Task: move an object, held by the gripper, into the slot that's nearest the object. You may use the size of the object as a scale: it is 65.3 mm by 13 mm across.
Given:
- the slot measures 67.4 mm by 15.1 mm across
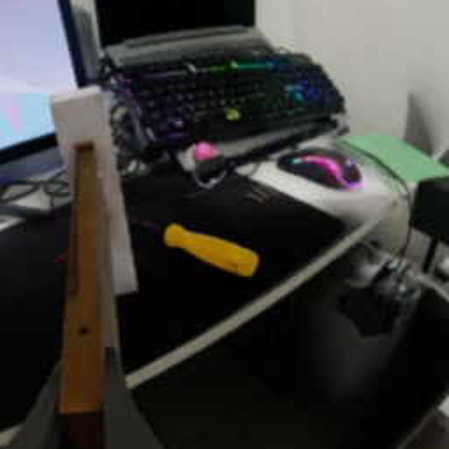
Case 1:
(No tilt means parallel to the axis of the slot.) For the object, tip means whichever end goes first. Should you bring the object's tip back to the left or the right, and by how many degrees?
The left, 5°

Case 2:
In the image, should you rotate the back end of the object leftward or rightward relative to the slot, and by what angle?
Rightward, 5°
